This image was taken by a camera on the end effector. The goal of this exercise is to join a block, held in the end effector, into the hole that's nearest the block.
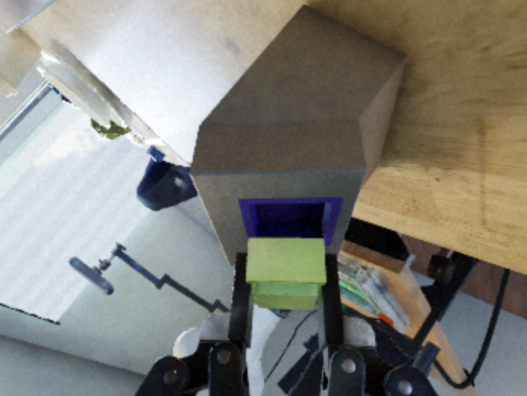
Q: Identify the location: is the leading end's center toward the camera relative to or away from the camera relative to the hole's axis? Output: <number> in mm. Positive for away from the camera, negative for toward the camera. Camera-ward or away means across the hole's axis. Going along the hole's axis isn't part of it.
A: 2
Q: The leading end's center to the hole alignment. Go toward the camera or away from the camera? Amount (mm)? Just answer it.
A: toward, 2 mm
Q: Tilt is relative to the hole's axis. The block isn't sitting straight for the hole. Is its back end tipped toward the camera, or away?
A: Away
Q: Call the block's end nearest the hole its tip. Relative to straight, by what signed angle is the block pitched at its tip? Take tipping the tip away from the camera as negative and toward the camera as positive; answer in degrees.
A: +3.5°
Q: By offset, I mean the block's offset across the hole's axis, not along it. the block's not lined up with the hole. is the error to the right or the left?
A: to the left
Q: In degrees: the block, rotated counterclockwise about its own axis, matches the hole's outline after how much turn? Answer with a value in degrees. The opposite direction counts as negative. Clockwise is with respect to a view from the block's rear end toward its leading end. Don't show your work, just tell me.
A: 0.6
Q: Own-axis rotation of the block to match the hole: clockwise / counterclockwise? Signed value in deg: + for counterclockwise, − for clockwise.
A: 0.6
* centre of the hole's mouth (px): (289,225)
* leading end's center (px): (285,252)
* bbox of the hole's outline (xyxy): [248, 202, 332, 242]
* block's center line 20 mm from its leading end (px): (285,293)
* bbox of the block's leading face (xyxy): [248, 237, 324, 264]
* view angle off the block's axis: 67.3°
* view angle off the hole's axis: 58.6°
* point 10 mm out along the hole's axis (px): (289,243)
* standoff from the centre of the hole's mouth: 14 mm
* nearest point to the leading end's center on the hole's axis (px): (289,250)
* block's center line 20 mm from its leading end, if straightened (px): (285,293)
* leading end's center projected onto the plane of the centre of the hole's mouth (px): (285,227)
